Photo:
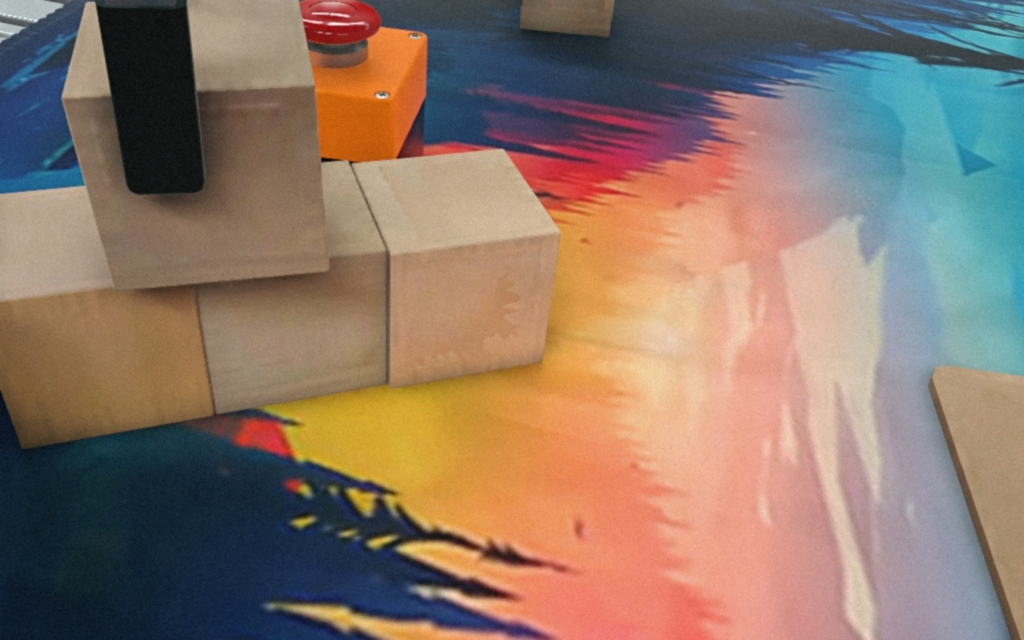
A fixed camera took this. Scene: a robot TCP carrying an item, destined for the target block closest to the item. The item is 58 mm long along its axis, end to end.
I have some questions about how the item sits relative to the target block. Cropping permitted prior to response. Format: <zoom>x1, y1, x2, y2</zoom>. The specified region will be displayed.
<zoom>0, 0, 620, 620</zoom>
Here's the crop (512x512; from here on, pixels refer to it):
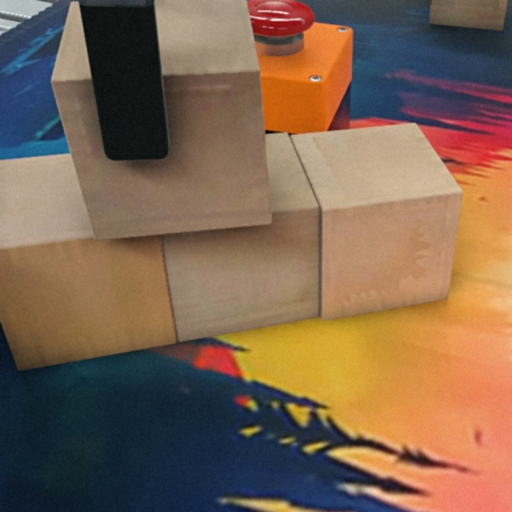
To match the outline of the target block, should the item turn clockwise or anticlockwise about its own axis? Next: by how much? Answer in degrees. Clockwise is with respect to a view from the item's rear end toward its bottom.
anticlockwise, 5.7°
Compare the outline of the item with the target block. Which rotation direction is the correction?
Counterclockwise
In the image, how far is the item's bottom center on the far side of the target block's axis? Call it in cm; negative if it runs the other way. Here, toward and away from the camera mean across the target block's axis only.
-1.60
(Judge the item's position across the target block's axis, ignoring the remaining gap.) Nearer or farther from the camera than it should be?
nearer
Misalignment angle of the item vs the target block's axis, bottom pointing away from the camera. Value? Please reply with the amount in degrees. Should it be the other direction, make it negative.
1.0
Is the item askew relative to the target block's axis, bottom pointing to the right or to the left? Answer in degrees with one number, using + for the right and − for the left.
1.3
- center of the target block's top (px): (229, 174)
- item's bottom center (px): (184, 185)
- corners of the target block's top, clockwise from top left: (145, 144), (287, 131), (320, 206), (158, 227)
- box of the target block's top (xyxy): [145, 131, 320, 227]
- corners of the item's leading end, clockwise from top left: (105, 149), (258, 138), (272, 225), (93, 241)
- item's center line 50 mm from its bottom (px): (163, 58)
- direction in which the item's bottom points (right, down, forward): [-0.07, 0.76, 0.64]
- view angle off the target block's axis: 57.8°
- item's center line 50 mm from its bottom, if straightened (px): (167, 57)
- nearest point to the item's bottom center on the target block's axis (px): (228, 159)
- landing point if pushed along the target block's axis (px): (186, 200)
